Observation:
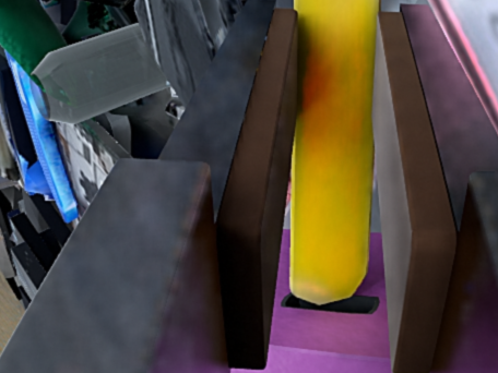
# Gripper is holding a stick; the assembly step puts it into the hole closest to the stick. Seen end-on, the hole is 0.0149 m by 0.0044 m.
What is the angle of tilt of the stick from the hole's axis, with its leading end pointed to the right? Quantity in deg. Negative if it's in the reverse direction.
-10

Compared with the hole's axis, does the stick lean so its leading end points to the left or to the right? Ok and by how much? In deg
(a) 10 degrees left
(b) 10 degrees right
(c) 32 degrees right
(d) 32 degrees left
a

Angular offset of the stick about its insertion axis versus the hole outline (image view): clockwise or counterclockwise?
counterclockwise

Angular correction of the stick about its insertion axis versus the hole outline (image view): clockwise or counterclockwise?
clockwise

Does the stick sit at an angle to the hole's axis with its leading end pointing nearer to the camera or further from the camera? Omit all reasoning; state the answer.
further
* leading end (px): (326, 303)
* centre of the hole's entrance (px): (329, 302)
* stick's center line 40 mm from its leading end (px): (333, 64)
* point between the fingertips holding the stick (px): (336, 60)
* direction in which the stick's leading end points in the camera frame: [-0.01, 0.91, 0.40]

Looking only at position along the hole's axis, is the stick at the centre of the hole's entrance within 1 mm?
yes
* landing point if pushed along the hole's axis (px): (325, 303)
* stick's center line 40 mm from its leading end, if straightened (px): (277, 62)
